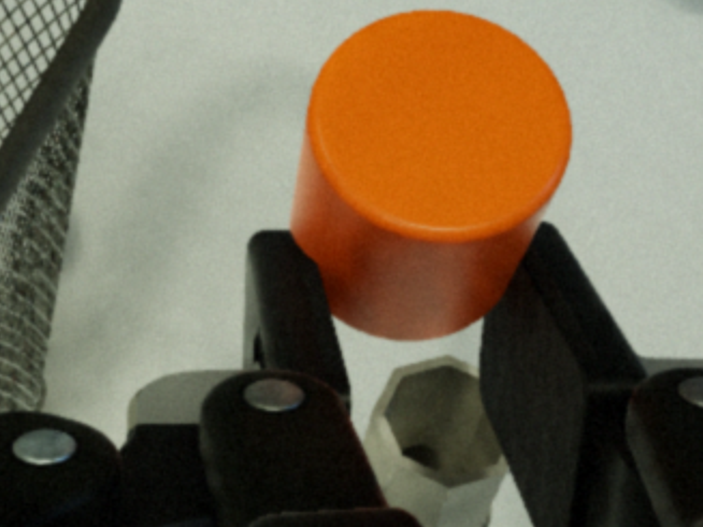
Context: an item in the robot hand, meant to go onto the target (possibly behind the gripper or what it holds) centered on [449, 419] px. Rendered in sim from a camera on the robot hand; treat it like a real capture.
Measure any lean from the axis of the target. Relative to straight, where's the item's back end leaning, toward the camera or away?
It's leaning toward the camera.
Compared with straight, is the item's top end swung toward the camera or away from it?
The top end is swung toward the camera.
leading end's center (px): (402, 238)
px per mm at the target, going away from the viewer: 6.7
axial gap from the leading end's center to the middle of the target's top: 35.9 mm
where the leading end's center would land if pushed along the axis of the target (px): (359, 411)
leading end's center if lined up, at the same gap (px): (508, 247)
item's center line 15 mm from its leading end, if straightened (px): (424, 147)
